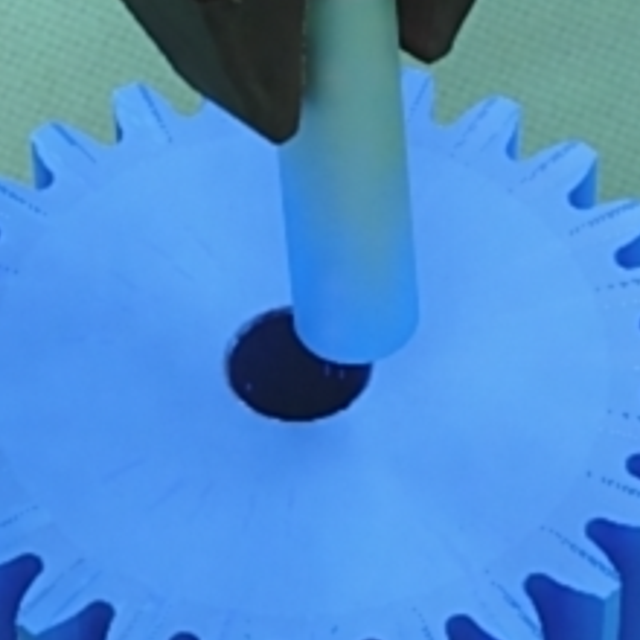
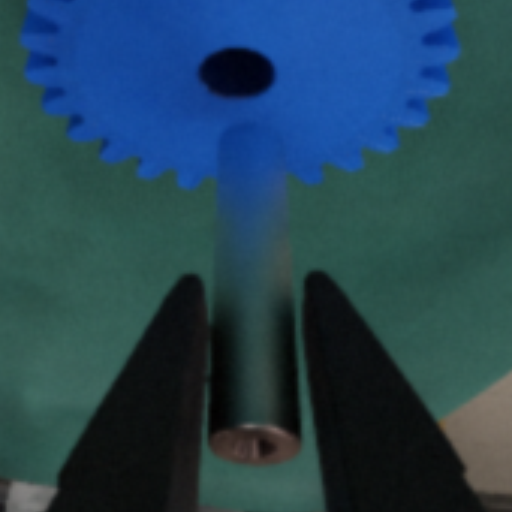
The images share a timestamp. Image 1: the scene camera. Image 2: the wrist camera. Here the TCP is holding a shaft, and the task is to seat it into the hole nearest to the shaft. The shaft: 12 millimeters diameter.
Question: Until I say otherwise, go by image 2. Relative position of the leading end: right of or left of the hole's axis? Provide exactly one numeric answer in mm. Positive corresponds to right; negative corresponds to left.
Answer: 2.6

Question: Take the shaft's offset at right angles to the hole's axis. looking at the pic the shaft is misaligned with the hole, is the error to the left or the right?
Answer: to the right

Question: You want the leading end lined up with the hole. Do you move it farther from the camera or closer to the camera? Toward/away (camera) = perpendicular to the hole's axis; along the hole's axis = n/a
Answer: Closer

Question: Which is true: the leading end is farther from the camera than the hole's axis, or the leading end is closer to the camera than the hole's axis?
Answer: Farther

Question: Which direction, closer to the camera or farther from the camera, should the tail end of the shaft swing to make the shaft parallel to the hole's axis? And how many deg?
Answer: 5 degrees farther

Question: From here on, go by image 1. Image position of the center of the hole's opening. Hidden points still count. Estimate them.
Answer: (298, 363)

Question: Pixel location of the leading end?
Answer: (357, 320)

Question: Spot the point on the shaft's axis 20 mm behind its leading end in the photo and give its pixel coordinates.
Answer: (344, 175)

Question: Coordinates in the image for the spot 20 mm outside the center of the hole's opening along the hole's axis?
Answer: (296, 231)

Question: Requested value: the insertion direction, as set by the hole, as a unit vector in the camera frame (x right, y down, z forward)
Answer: [0.00, 0.64, 0.77]

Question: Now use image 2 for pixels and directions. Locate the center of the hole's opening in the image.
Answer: (236, 75)

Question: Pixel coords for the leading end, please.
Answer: (251, 142)

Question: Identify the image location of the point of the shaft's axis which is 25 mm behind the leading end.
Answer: (252, 267)

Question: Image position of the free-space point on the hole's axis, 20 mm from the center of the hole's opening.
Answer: (236, 164)

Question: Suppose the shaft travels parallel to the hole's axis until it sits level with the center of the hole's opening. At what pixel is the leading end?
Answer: (250, 96)

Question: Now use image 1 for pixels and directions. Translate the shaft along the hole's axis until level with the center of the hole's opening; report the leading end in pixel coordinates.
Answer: (357, 391)
